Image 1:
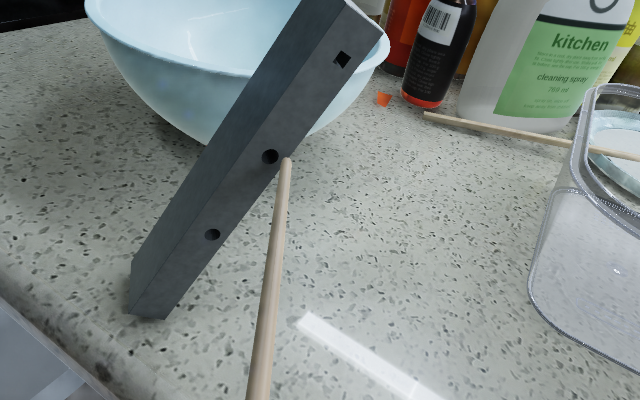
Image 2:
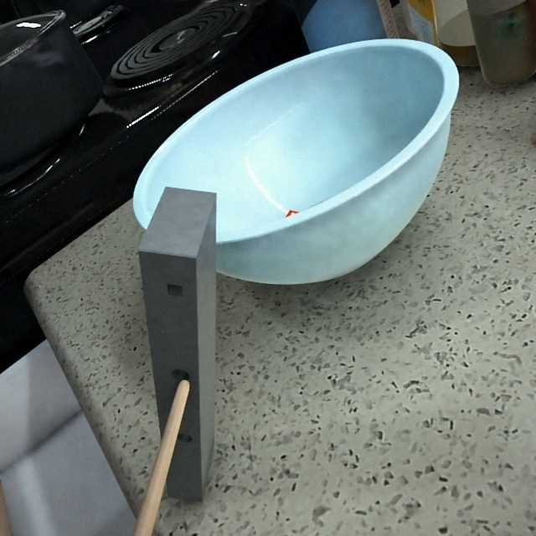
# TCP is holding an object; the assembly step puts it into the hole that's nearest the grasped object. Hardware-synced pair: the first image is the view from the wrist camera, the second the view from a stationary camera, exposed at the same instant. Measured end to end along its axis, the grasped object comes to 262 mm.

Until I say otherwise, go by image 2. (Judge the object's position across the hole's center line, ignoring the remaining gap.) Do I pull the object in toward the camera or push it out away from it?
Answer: Push it out away from the camera, 5 mm.
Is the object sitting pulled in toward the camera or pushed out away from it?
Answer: Pulled in toward the camera, 5 mm.
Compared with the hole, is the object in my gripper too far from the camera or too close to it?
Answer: It's too close to the camera.
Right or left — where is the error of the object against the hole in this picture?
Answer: Right
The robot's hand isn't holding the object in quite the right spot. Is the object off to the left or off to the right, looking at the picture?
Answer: It's off to the right.
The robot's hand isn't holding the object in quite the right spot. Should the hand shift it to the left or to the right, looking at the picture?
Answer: It should shift it to the left.
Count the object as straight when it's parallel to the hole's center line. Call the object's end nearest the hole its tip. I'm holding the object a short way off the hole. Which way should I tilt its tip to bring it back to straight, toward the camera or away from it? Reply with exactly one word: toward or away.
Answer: away
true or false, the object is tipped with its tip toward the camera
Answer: true
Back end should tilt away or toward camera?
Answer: toward
